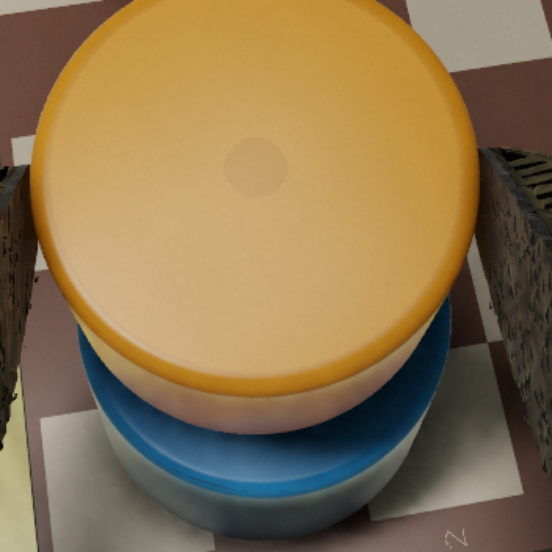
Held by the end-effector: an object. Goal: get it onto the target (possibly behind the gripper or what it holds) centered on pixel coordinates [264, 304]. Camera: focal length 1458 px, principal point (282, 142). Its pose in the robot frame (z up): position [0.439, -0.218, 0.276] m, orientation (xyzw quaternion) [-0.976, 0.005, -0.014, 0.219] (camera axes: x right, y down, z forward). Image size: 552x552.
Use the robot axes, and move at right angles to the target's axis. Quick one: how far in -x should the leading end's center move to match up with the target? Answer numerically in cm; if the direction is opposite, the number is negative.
-0.14
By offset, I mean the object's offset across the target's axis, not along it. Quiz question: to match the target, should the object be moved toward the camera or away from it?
Toward it
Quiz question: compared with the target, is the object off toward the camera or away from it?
Away from it
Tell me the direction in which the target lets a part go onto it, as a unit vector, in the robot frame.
[0.00, 0.00, -1.00]
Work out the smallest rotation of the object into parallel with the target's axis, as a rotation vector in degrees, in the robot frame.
[-6, 0, 0]
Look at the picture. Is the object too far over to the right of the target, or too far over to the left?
left
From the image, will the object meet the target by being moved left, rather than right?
No
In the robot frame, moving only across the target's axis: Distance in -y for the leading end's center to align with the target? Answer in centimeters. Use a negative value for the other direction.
0.75
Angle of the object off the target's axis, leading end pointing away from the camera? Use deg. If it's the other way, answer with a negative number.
6
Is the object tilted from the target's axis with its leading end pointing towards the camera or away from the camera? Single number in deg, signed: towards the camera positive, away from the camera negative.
-6
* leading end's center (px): (254, 245)
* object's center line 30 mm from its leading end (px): (255, 183)
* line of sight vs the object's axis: 15°
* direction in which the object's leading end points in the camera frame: [-0.02, 0.32, 0.95]
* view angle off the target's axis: 19°
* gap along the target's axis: 0.42 cm
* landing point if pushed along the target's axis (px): (254, 256)
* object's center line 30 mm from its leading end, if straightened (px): (256, 158)
